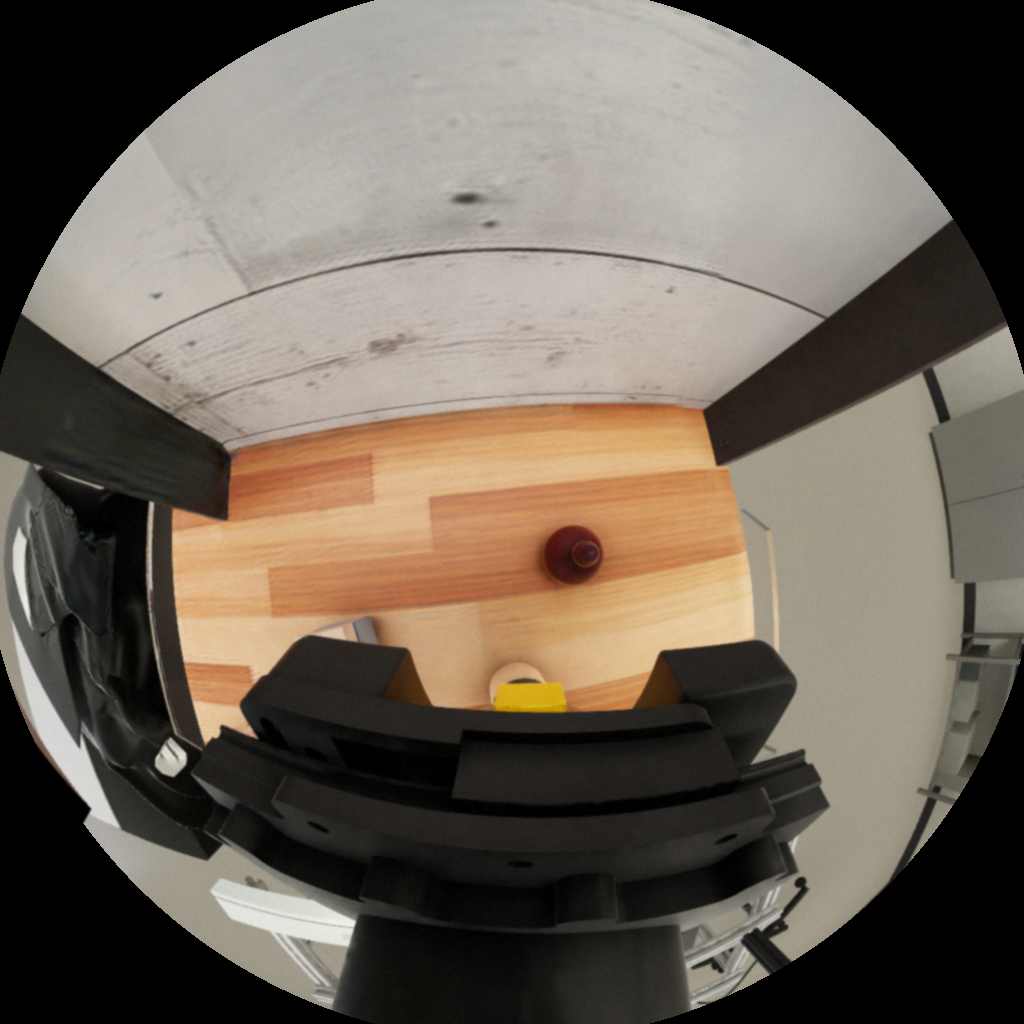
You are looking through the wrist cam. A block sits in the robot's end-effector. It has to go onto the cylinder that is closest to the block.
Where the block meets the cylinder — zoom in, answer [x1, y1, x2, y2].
[460, 640, 590, 770]
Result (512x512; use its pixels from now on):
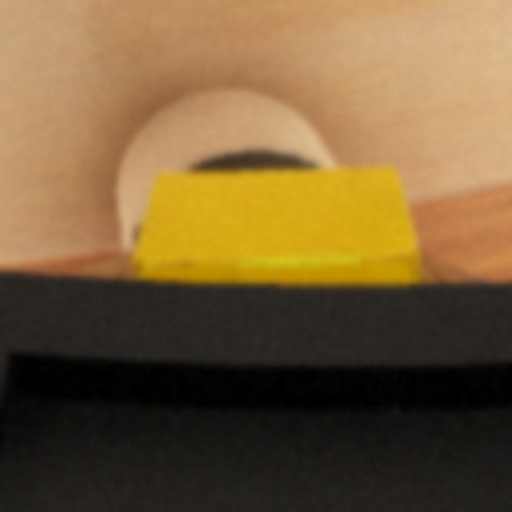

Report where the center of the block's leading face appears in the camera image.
(279,281)

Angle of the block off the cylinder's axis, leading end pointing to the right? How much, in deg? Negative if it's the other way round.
8

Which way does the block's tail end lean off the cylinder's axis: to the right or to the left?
Left

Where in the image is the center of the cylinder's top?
(251,260)

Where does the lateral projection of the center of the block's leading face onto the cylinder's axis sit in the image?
(259,281)

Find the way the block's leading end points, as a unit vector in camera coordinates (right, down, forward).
[0.05, 0.15, 0.99]

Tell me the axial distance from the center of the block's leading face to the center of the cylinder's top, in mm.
7.2 mm

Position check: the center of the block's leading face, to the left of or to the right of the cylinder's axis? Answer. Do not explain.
Right

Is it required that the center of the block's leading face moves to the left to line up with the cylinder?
Yes

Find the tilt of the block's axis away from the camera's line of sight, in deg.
23°
